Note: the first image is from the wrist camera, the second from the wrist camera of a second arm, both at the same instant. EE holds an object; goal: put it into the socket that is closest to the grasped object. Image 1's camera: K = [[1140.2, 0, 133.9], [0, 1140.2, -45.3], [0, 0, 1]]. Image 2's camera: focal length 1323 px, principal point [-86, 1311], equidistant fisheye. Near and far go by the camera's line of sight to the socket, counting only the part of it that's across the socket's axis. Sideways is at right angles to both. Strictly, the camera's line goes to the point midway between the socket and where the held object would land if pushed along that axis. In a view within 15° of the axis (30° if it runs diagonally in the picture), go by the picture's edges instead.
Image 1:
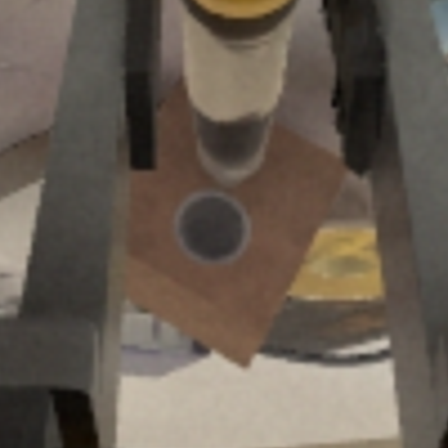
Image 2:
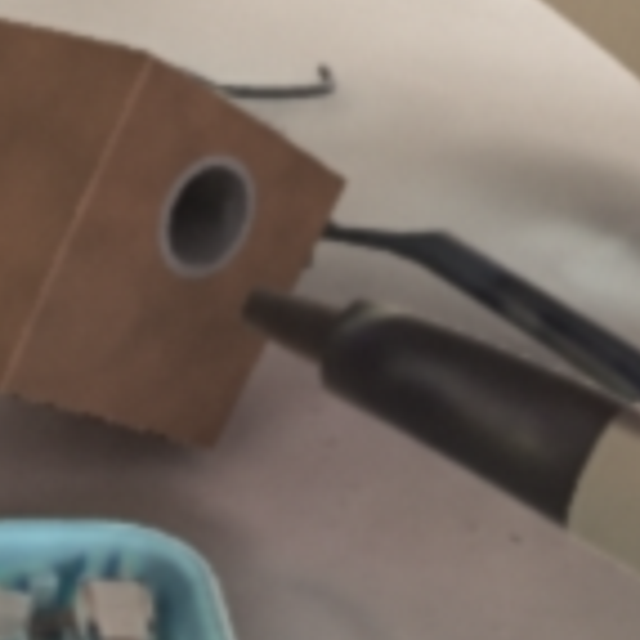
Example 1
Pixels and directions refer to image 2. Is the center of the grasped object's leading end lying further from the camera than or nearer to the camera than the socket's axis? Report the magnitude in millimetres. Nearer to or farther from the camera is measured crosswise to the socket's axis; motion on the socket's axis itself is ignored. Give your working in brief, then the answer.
Image 2: leading end at [256, 307], socket at [208, 217]
Image 1: leading end at [229, 174], socket at [212, 227]
Let g be the gap along the axis, d the offset away from image 2's camera, and s the offset downward in image 2
s ≈ 8.4 mm
In image 2 it looks 9.0 mm out along the axis: 0.79 g + 0.61 d - 0.02 s = 9.0
In image 1 it looks -0.2 mm across the axis (right is positive): -0.99 d + 0.12 s = -0.2
Solving: g = 10.7 mm, d = 1.2 mm
Answer: Further, 1.2 mm
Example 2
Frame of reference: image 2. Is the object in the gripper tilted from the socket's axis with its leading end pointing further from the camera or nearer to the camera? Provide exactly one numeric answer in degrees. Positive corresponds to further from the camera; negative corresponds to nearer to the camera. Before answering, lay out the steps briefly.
Leading end at [256, 307]
30 mm back along its center line: [484, 407]
If it were straight, that would be at [468, 415]
The difference has a component of 11.8 px further from the camera
At about 3.99 px/mm, that's 11.8 / 3.99 = 3.0 mm
Its tail end leans asin(3.0 / 30) = 6° that way, so its leading end points nearer to the camera
Answer: -6
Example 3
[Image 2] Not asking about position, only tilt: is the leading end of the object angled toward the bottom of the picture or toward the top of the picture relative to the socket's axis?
Down
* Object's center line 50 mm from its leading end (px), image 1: [234, 68]
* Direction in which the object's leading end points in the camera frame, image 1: [0.05, 0.54, 0.84]
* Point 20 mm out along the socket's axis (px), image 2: [343, 273]
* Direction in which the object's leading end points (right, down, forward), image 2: [-0.71, -0.63, 0.31]
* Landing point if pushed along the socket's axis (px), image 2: [188, 278]
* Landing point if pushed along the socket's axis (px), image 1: [223, 192]
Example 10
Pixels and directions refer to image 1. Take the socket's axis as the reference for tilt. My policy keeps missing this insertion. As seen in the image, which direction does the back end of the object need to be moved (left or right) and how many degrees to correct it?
Right, 6 degrees
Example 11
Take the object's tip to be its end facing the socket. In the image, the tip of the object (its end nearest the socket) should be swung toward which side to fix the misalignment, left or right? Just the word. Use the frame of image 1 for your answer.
left
